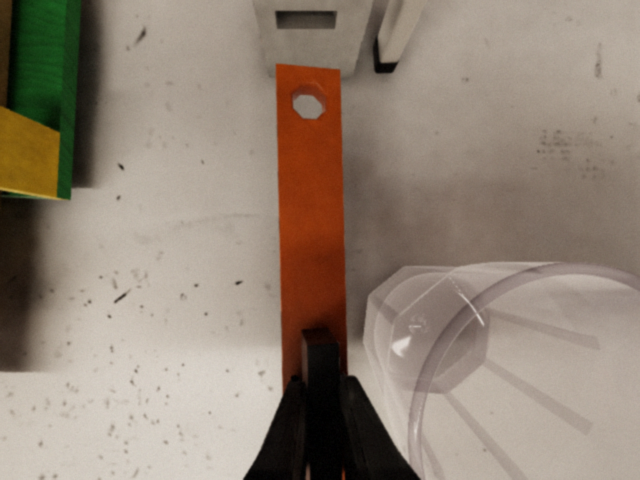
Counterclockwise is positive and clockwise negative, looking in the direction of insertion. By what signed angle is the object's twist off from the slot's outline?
-7°

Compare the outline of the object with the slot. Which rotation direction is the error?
Clockwise

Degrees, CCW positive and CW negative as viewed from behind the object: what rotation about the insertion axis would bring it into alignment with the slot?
7°

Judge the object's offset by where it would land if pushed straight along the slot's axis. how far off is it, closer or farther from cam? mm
closer, 10 mm

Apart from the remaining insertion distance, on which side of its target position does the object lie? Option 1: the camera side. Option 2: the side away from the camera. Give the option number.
1

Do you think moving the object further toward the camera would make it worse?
Yes

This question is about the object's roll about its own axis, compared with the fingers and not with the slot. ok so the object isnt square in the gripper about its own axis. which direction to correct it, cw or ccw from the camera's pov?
ccw

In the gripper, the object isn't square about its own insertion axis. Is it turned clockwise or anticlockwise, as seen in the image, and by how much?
clockwise, 8°

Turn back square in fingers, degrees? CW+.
-8°
